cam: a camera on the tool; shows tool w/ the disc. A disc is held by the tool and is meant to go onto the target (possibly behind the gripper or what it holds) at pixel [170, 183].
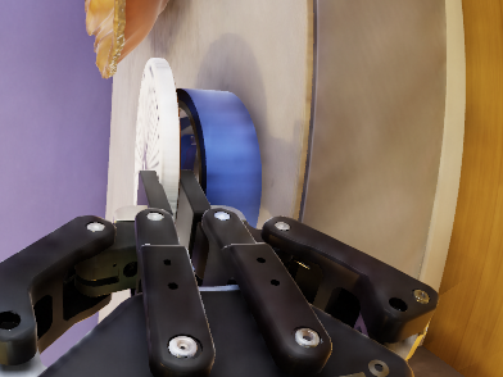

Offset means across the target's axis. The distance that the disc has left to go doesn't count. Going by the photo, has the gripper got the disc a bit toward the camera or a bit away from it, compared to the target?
A bit toward the camera, 4.2 mm.
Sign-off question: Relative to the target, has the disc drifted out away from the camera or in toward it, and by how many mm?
In toward the camera, 4.2 mm
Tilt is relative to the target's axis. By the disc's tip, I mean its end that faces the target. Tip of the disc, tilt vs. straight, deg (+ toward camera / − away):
7°
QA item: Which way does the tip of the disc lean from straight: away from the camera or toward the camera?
The tip leans 7° toward the camera.
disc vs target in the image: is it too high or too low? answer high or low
high
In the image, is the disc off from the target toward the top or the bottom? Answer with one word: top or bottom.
top
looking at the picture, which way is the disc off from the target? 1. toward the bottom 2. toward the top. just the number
2
